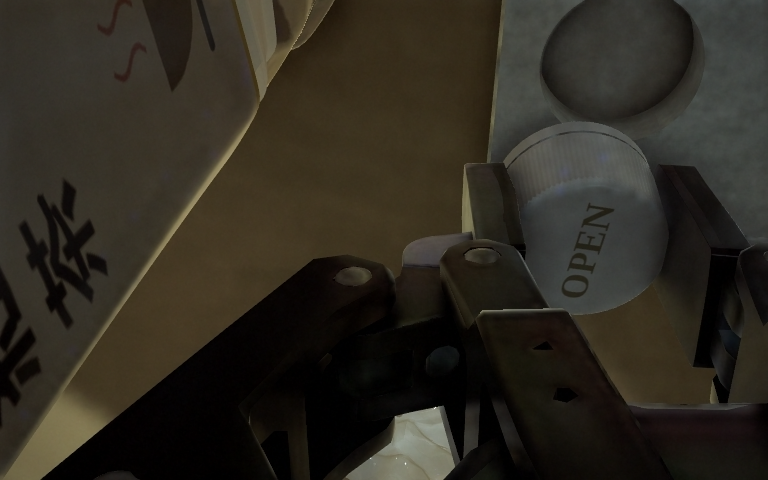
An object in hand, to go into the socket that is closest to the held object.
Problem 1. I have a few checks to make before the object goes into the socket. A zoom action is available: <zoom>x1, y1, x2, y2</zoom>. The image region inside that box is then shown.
<zoom>328, 0, 768, 440</zoom>
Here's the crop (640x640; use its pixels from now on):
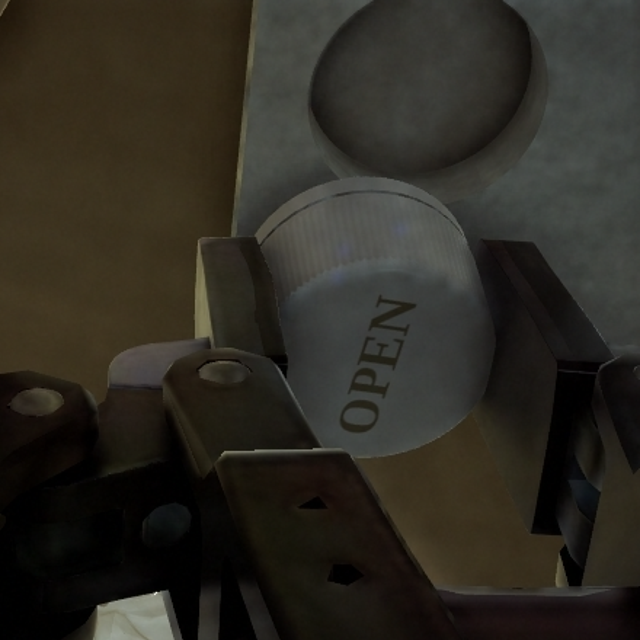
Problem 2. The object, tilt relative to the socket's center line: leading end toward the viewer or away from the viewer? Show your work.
Leading end at [353, 279]
20 mm back along its center line: [375, 360]
If it were straight, that would be at [362, 352]
The difference has a component of 11.5 px away from the viewer
At about 7.02 px/mm, that's 11.5 / 7.02 = 1.6 mm
Its tail end leans asin(1.6 / 20) = 5° that way, so its leading end points toward the viewer
Answer: toward
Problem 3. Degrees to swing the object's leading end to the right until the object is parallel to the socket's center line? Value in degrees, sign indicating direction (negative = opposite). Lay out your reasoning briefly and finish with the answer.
Leading end at [353, 279]
20 mm back along its center line: [375, 360]
If it were straight, that would be at [362, 352]
The difference has a component of 11.2 px to the right
At about 8.29 px/mm, that's 11.2 / 8.29 = 1.4 mm
Its tail end leans asin(1.4 / 20) = 4° that way, so its leading end points to the left
Answer: 4
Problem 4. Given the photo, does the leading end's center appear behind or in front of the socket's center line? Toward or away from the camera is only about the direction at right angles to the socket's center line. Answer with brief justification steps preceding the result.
Leading end at [353, 279], socket at [426, 99]
Gap along the axis ≈ 13.7 mm
Pushed straight in, it lands at [348, 237]
Its miss has a component of 117.0 px away from the viewer
Scale that way ≈ 6.57 px/mm
Offset = 117.0 / 6.57 = 17.8 mm
Answer: behind
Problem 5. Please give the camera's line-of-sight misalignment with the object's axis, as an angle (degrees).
31
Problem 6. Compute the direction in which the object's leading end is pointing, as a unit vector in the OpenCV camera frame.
[0.04, -0.55, 0.84]
